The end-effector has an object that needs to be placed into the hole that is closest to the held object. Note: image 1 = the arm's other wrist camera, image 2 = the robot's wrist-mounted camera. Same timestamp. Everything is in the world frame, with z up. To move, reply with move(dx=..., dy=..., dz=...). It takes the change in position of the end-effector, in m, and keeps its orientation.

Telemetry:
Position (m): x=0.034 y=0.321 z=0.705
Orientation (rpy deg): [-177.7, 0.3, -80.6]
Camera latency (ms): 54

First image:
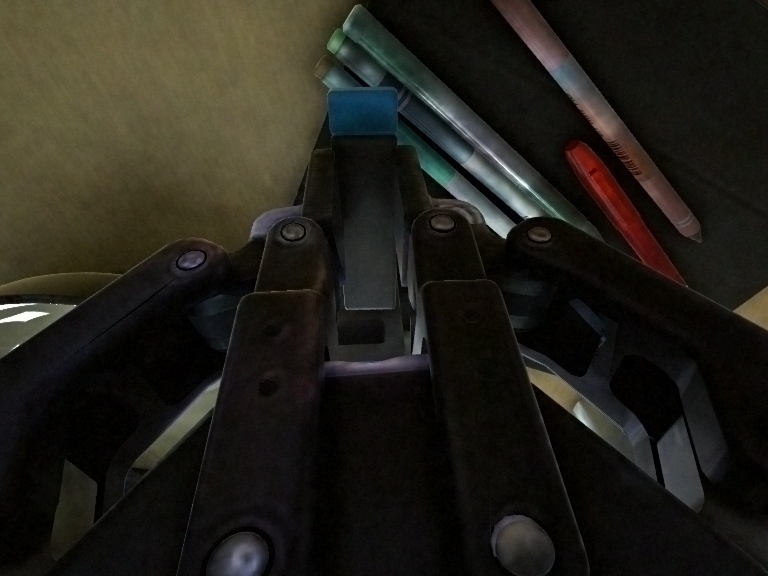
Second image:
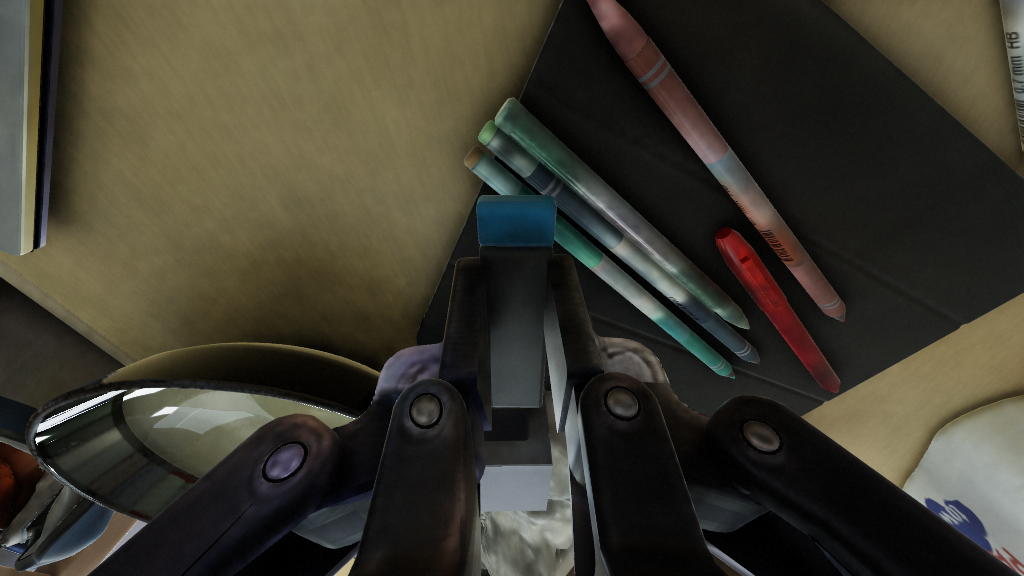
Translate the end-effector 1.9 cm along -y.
move(dx=0.000, dy=-0.019, dz=0.000)
